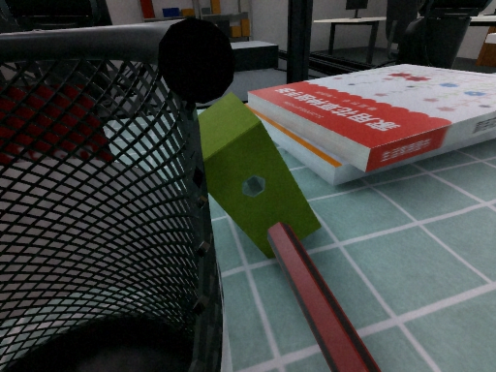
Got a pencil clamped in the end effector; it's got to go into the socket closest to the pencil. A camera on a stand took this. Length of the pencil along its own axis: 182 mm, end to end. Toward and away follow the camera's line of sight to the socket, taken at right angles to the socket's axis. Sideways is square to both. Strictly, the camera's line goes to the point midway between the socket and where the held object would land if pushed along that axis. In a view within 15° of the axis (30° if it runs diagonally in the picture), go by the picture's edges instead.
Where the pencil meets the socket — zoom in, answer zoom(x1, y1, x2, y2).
zoom(180, 90, 370, 280)
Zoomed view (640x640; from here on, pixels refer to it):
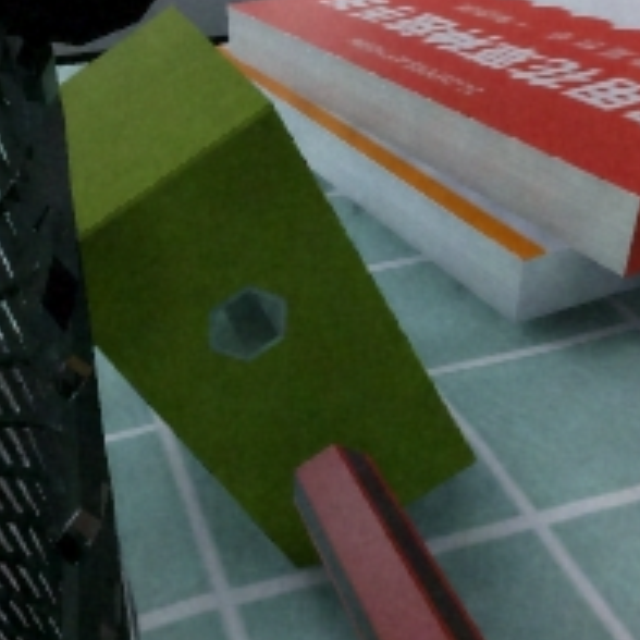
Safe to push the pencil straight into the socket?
No. Shift the pencil 2 mm to the near side. Then guide it straight in.
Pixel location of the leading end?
x=331, y=478
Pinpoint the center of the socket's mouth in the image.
x=248, y=324
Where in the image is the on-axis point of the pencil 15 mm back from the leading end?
x=402, y=608
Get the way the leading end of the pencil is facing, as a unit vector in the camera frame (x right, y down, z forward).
[-0.27, -0.51, 0.82]
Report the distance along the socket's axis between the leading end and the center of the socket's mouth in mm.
25 mm
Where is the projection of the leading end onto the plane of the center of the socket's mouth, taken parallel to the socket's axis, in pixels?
x=251, y=335
